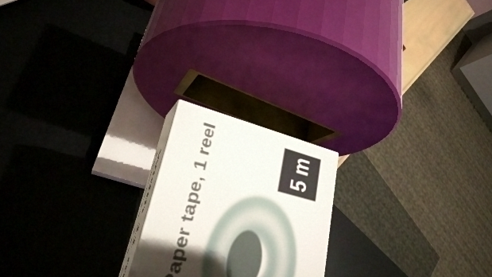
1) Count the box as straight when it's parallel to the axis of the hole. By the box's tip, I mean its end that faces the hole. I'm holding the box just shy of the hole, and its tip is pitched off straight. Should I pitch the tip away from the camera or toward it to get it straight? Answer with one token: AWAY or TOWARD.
AWAY
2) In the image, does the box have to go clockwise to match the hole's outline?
Yes.
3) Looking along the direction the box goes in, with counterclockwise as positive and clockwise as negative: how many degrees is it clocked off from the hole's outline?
1.7°
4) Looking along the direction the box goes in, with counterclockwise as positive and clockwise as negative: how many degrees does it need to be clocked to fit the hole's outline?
-1.7°
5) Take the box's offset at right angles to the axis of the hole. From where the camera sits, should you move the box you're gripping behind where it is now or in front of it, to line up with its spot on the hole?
Behind
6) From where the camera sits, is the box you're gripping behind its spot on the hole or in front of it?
In front
